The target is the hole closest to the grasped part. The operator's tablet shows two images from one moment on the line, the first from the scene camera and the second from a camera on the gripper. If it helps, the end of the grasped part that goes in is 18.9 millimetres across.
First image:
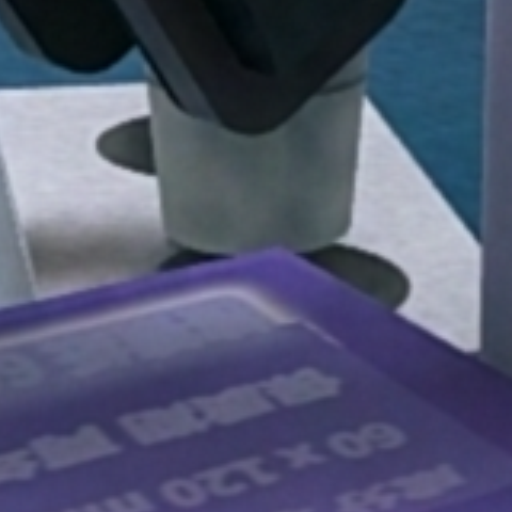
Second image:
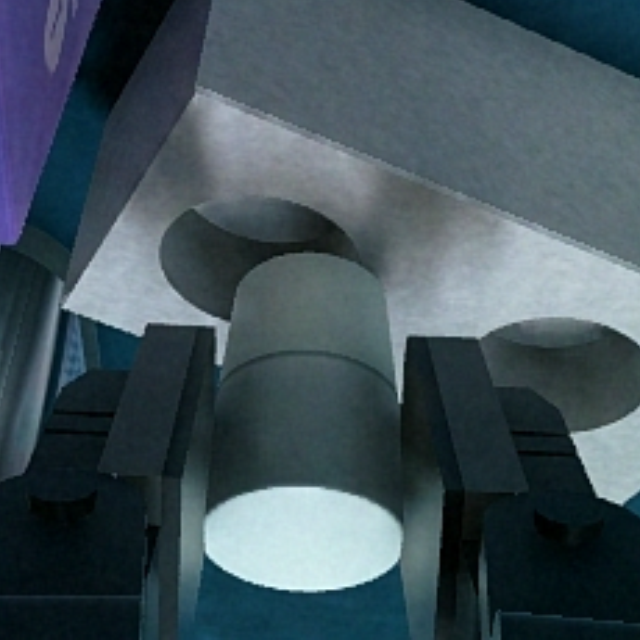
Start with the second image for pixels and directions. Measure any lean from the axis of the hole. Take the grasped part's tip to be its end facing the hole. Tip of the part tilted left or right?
Left

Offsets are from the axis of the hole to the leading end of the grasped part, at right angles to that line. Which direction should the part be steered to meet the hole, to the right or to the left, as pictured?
It should be steered to the left.

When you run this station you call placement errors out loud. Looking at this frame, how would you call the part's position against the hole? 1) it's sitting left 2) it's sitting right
2

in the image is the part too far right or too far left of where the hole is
too far right

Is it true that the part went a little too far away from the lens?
Yes
